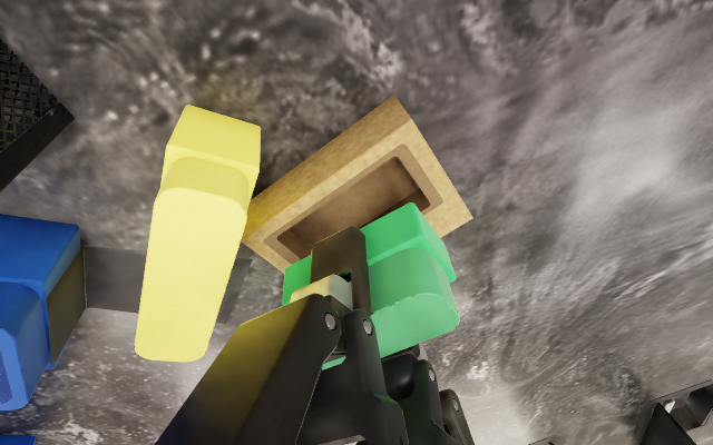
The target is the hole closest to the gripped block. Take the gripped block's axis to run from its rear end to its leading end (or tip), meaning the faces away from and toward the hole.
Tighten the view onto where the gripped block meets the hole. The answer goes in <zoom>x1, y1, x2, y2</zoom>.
<zoom>220, 50, 540, 370</zoom>
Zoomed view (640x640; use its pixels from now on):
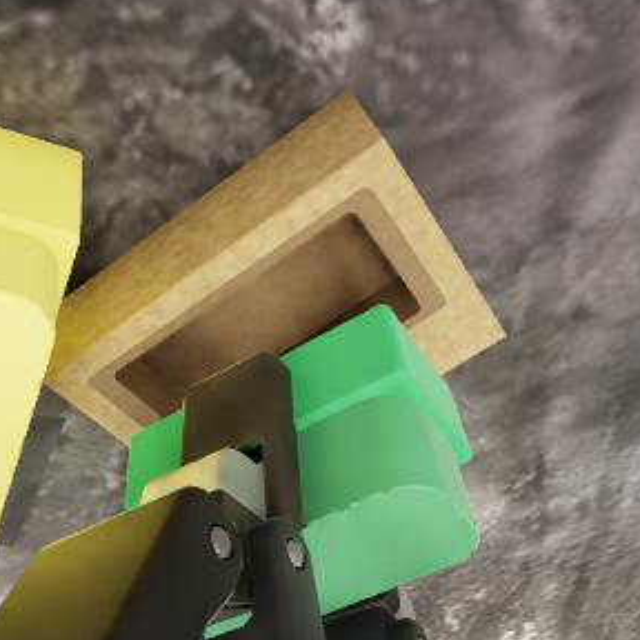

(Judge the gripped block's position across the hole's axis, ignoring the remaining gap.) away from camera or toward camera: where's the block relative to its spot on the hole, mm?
away from camera, 4 mm

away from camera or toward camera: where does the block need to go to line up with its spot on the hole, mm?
toward camera, 4 mm

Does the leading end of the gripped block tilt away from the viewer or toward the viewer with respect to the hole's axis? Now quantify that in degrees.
Toward, 3°

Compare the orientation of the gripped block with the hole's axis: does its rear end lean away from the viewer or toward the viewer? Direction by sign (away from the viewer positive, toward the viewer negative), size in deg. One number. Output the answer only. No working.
+3

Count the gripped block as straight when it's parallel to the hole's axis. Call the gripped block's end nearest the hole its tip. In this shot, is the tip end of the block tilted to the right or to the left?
It's tilted to the right.

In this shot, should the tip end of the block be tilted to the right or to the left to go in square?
It should be tilted to the left.

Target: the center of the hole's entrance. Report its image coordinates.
(269, 341)

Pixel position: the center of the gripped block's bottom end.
(288, 414)

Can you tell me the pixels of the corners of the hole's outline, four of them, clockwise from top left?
(110, 375), (352, 208), (423, 309), (202, 450)

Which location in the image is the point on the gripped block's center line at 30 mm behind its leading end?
(303, 535)

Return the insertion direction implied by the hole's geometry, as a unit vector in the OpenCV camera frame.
[-0.18, -0.61, 0.77]

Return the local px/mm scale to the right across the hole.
4.3

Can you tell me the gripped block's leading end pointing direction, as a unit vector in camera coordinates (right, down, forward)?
[-0.08, -0.68, 0.73]

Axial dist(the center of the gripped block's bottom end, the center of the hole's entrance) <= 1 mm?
No

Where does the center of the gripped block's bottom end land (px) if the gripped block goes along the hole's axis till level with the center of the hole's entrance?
(271, 356)
